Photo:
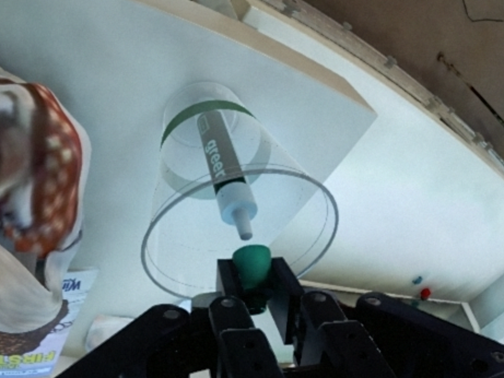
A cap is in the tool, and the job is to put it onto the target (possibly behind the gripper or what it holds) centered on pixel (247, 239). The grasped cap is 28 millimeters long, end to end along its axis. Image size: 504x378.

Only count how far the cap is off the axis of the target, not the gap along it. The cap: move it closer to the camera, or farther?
Closer

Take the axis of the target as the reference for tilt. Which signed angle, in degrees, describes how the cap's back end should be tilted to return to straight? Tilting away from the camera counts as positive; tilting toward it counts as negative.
-7°

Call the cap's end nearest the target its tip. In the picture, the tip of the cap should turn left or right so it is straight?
left
